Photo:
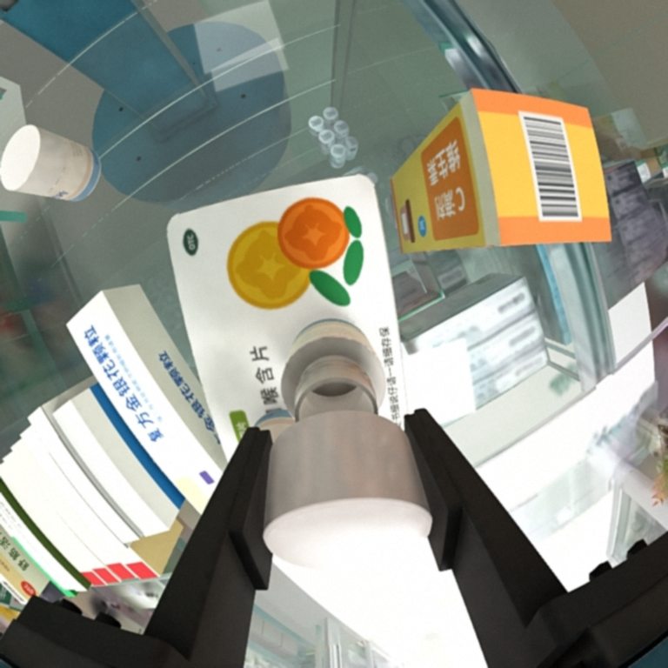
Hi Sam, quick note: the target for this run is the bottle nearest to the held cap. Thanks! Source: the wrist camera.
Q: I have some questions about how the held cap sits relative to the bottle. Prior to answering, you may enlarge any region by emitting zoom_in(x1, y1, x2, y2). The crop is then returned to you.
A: zoom_in(200, 280, 450, 530)
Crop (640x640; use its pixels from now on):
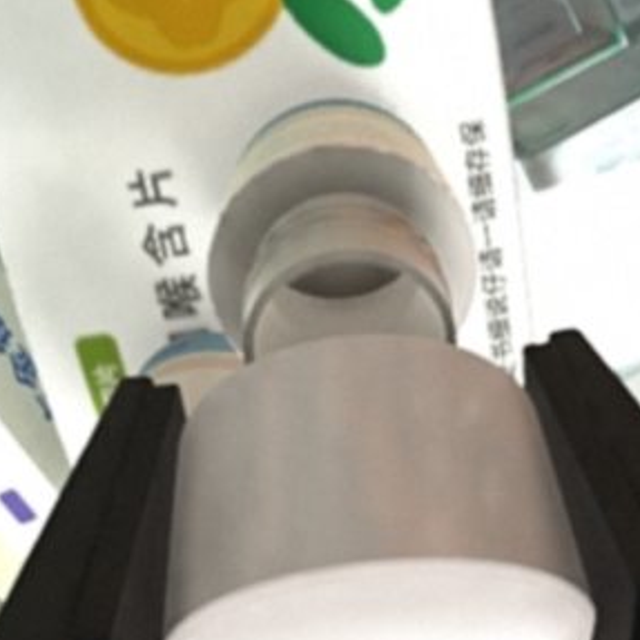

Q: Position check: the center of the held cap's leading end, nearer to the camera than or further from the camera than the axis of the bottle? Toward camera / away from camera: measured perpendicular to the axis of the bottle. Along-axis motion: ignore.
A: further

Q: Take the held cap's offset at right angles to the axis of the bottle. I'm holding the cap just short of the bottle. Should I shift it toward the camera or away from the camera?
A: I should shift it toward the camera.

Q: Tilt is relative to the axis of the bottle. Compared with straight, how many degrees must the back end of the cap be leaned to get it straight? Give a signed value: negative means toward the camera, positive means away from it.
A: -18°

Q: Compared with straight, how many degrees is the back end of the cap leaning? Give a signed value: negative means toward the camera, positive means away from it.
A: +18°
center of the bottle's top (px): (350, 349)
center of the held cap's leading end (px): (360, 462)
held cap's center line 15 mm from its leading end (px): (372, 575)
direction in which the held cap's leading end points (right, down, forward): [-0.06, -0.50, 0.87]
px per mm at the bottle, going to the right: 8.3
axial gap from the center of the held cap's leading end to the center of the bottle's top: 12.5 mm
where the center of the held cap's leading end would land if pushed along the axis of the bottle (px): (355, 406)
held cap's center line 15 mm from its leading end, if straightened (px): (368, 546)
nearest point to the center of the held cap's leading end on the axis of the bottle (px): (355, 401)
